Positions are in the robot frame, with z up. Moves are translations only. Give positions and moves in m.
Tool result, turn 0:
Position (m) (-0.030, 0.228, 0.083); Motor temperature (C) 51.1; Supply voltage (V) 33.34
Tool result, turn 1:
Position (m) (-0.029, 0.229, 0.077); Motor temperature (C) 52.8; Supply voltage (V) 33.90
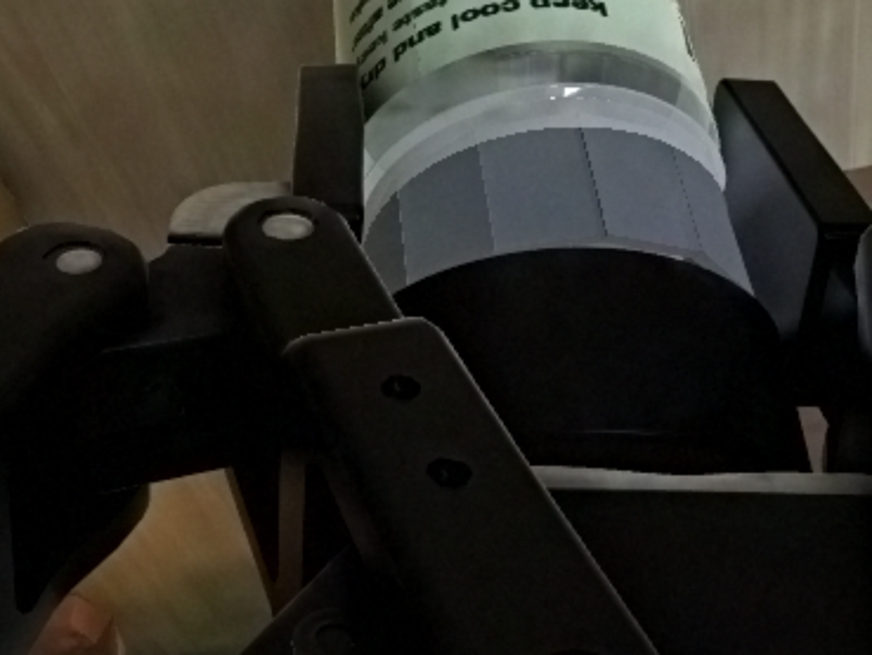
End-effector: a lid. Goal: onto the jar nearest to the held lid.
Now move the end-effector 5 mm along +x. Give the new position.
(-0.024, 0.229, 0.077)
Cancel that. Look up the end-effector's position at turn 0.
(-0.030, 0.228, 0.083)
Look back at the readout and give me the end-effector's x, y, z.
(-0.029, 0.229, 0.077)
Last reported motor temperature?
52.8 C
